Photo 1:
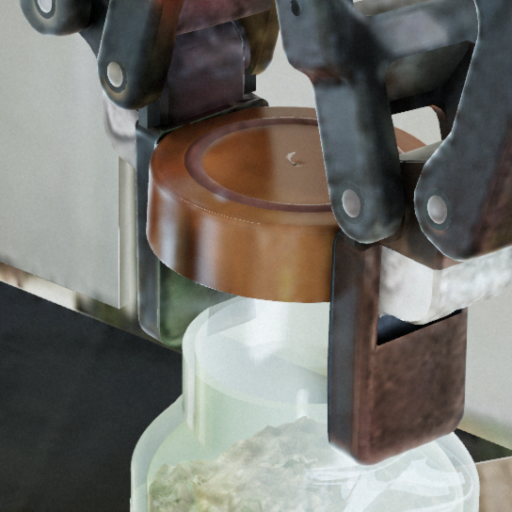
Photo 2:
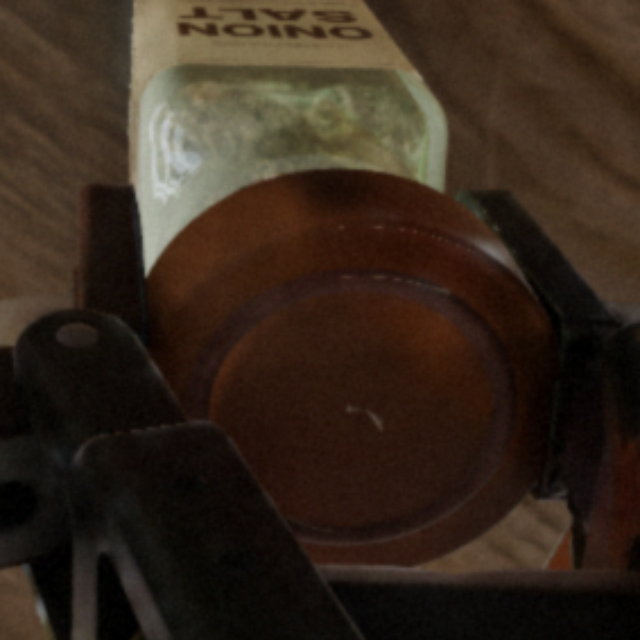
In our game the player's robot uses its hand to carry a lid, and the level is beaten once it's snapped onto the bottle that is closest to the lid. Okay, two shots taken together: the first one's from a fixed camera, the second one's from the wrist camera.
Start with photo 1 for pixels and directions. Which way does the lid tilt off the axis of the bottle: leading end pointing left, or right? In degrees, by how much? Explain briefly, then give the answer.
Leading end at (294, 237)
10 mm back along its center line: (297, 176)
If it were straight, that would be at (295, 178)
The difference has a component of 2.2 px right
At about 6.7 px/mm, that's 2.2 / 6.7 = 0.3 mm
Its tail end leans asin(0.3 / 10) = 2° that way, so its leading end points left
Answer: left, 2°
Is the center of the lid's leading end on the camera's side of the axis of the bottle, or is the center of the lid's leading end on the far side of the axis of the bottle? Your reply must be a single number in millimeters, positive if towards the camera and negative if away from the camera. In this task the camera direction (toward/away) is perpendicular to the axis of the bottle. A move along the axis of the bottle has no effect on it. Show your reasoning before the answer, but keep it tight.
Photo 1: leading end at (294, 237), bottle at (307, 345)
Photo 2: leading end at (328, 348), bottle at (308, 294)
Let g be the gap along the axis, d the offset away from photo 1's camera, and s the offset to the right in photo 1
s ≈ -2.2 mm
In photo 1 it looks 16.3 mm out along the axis: 0.86 g + 0.5 d = 16.3
In photo 2 it looks 0.4 mm across the axis (right is positive): 0.52 d - 0.85 s = 0.4
Solving: g = 20.6 mm, d = -2.8 mm
Answer: 2.8
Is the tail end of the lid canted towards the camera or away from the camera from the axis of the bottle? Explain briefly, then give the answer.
Leading end at (294, 237)
10 mm back along its center line: (297, 176)
If it were straight, that would be at (295, 178)
The difference has a component of 1.9 px away from the camera
At about 3.12 px/mm, that's 1.9 / 3.12 = 0.6 mm
Its tail end leans asin(0.6 / 10) = 3° that way, so its leading end points towards the camera
Answer: away
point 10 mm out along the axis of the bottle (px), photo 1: (308, 289)
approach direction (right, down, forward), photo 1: [-0.03, 0.88, 0.48]
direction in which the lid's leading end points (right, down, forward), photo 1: [-0.06, 0.90, 0.42]
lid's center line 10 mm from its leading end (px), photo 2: (345, 401)
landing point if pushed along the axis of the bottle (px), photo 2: (303, 268)
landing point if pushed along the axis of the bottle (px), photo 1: (292, 355)
